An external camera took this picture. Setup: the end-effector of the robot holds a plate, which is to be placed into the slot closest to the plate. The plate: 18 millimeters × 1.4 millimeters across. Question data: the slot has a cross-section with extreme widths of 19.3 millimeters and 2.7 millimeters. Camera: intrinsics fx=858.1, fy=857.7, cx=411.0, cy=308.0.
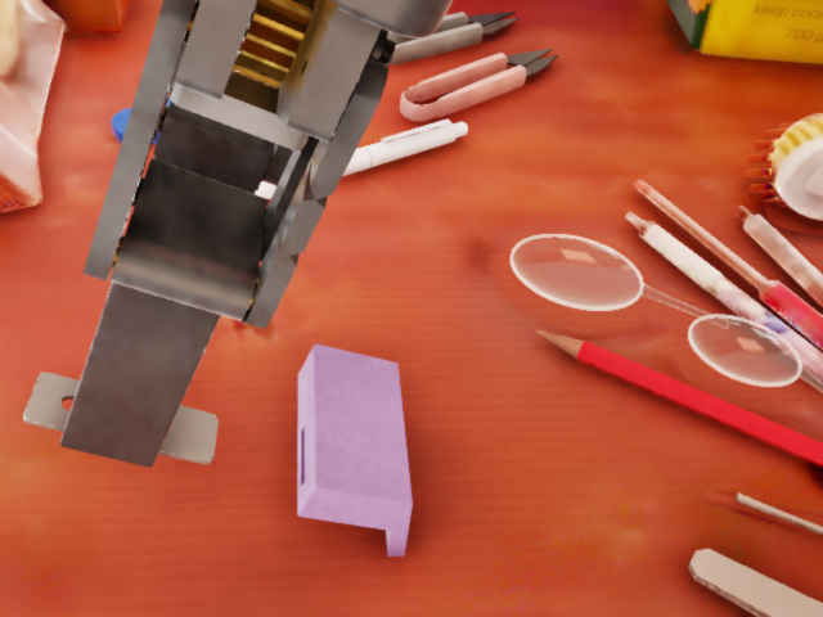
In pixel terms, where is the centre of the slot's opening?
(302,455)
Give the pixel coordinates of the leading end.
(215,440)
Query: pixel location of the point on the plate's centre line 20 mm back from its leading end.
(141,422)
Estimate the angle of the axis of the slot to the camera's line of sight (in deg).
74 degrees
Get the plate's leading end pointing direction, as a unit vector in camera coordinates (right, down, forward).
[0.91, 0.28, 0.32]
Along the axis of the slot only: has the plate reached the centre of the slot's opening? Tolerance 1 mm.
no
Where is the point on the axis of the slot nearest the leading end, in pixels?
(213,439)
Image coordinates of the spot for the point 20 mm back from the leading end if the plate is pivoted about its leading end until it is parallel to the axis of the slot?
(140,426)
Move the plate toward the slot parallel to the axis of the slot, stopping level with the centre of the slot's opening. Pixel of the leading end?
(305,456)
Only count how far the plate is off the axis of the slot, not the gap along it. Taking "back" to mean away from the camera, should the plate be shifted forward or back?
back
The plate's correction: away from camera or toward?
Away from the camera.
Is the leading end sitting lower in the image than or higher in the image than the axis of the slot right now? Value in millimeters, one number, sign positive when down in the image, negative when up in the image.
0.1
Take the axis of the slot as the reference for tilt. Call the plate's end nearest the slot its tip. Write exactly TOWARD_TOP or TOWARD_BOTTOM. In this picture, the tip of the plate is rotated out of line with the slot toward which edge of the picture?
TOWARD_BOTTOM
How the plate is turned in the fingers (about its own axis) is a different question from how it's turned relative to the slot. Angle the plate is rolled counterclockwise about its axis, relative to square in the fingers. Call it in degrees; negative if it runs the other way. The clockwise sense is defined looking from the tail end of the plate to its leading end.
2
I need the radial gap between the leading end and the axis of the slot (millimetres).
3.3 mm
